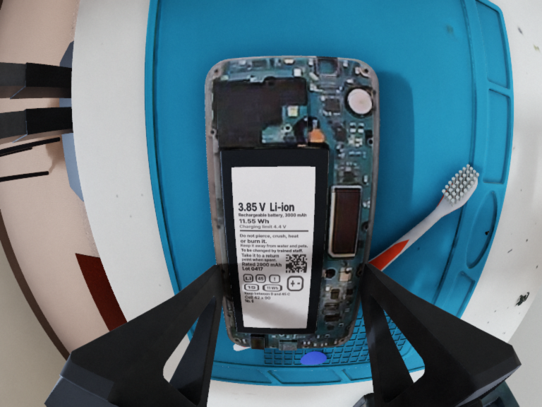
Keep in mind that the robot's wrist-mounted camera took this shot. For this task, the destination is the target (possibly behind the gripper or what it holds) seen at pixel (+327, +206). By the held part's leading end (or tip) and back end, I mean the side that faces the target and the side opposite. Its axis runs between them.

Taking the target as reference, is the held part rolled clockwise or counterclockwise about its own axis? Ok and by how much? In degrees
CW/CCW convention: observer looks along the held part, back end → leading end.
counterclockwise, 1 deg
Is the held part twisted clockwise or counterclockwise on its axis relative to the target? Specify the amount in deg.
counterclockwise, 1 deg
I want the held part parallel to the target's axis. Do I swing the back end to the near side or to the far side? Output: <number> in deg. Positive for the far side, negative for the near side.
+3
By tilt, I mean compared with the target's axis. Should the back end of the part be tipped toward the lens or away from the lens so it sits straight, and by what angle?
Away from the lens, 3°
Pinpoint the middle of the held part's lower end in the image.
[293, 231]
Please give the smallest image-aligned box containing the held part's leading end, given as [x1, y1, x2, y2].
[206, 62, 376, 343]
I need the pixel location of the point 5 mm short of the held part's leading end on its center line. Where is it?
[293, 236]
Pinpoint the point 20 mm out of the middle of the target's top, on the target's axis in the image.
[334, 221]
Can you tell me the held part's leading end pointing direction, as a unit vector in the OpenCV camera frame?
[0.06, -0.26, 0.96]
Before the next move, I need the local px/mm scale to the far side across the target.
1.8
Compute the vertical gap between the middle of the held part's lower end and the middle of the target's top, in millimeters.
24.6 mm
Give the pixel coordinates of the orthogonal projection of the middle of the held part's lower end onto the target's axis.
[336, 225]
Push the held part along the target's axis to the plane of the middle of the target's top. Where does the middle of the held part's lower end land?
[292, 211]
